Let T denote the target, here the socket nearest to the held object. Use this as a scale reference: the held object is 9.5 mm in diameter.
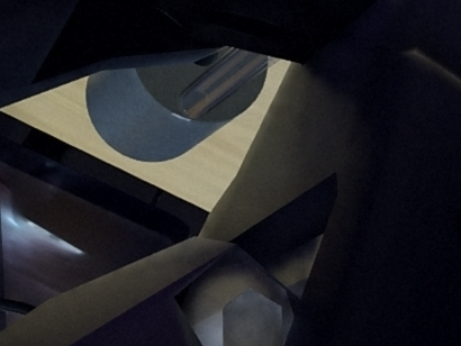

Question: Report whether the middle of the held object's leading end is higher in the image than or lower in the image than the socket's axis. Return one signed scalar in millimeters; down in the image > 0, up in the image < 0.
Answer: 18.2

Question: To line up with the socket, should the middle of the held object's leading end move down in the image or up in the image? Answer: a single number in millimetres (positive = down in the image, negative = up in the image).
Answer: -18.2

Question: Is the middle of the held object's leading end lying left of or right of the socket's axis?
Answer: left

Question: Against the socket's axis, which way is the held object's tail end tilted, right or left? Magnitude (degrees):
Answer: 4 degrees left

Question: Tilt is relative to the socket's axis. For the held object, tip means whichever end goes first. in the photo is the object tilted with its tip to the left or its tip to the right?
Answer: right

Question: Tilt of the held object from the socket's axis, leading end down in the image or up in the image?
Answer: up

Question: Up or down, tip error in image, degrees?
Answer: Up 5°
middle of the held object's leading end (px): (193, 102)
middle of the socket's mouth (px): (202, 49)
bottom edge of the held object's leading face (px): (191, 118)
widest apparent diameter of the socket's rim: 35 px
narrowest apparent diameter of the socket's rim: 31 px
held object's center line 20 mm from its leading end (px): (215, 85)
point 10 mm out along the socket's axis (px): (215, 37)
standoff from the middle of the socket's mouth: 2.4 mm
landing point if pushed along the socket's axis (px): (190, 105)
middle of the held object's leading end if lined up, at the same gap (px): (205, 46)
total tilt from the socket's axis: 6 degrees
